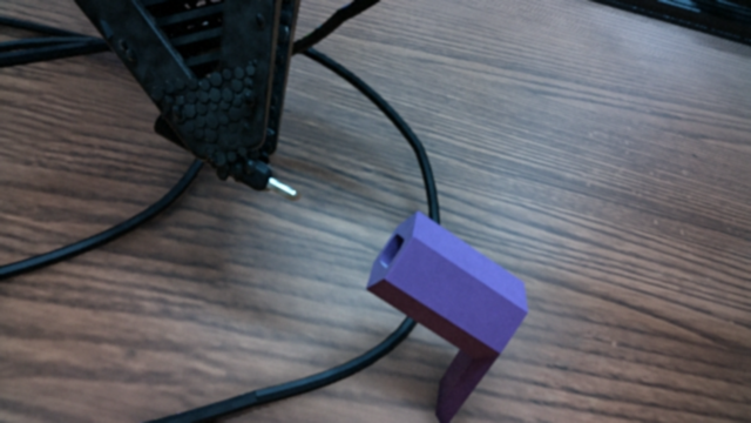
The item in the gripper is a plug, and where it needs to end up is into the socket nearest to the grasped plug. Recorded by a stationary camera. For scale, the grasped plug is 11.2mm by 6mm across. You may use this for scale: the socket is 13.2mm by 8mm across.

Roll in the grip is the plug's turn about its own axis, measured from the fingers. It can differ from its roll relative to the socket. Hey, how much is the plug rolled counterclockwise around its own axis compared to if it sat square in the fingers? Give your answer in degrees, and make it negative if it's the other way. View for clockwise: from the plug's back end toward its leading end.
-1
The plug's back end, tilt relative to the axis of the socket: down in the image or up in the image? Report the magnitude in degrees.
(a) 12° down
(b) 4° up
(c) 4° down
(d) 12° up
c
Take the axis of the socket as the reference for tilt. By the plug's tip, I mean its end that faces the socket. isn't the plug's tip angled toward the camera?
yes
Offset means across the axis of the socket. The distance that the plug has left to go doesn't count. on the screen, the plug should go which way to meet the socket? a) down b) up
b
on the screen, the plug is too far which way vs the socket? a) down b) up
a
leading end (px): [298, 198]
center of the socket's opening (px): [391, 250]
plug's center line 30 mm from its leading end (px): [183, 134]
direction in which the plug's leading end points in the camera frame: [0.87, 0.49, 0.04]
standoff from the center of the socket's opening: 25.3 mm
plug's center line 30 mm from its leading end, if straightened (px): [183, 123]
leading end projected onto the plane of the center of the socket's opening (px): [388, 257]
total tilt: 8°
